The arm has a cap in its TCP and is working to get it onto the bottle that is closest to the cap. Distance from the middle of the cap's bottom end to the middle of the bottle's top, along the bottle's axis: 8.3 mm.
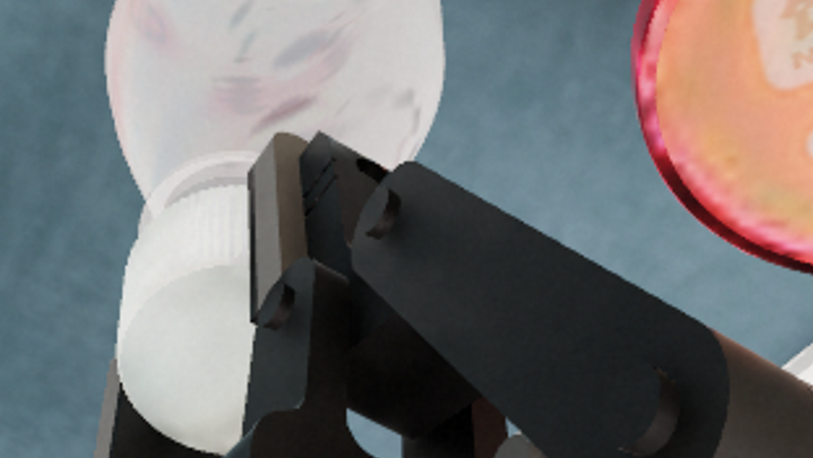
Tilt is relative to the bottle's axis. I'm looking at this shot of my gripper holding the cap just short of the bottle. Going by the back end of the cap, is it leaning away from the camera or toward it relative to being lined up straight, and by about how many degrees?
Toward the camera, 6°

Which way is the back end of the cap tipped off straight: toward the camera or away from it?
The back end is tipped toward the camera.

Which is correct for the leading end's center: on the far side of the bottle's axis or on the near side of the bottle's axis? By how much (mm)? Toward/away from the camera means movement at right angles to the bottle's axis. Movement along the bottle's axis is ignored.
Near side, 0.5 mm

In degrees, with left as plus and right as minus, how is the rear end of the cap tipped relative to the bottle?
-6°

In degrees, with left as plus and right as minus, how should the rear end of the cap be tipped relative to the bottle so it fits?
+6°

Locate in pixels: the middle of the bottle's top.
[243, 245]

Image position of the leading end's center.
[239, 281]

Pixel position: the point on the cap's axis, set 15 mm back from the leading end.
[239, 350]

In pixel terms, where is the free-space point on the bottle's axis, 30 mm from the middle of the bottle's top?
[217, 399]

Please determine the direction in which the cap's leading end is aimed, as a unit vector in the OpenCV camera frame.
[-0.03, -0.37, 0.93]

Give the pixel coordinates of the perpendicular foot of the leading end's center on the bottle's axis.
[236, 283]

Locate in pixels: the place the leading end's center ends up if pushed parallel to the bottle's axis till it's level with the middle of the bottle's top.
[245, 243]

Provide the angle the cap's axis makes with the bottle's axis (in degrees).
9°

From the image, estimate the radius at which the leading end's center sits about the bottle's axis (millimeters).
0.6 mm
